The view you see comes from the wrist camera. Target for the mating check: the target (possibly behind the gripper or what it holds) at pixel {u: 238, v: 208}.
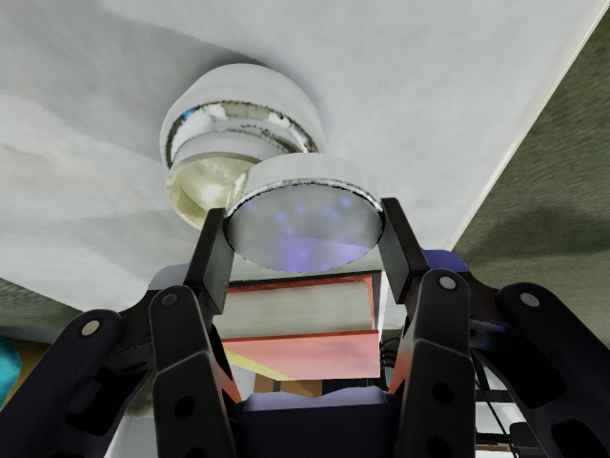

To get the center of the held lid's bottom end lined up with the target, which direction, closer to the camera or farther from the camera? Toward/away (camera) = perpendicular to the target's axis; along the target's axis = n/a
Farther

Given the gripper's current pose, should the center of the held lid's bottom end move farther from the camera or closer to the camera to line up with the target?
Farther

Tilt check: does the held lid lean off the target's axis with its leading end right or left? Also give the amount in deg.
Left, 4 deg

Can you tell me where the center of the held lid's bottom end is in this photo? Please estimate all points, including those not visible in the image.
[303, 212]

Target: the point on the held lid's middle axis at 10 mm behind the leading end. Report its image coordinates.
[304, 232]

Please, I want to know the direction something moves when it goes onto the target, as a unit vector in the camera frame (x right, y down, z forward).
[0.04, -0.82, 0.58]

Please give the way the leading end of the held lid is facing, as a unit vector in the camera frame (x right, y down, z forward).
[-0.04, -0.82, 0.58]

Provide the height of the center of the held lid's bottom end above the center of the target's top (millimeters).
4 mm

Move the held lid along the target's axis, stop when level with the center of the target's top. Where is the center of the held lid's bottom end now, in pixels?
[304, 204]

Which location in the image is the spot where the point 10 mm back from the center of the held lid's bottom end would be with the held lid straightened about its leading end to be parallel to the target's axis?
[302, 232]

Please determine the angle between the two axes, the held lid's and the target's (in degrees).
5 deg
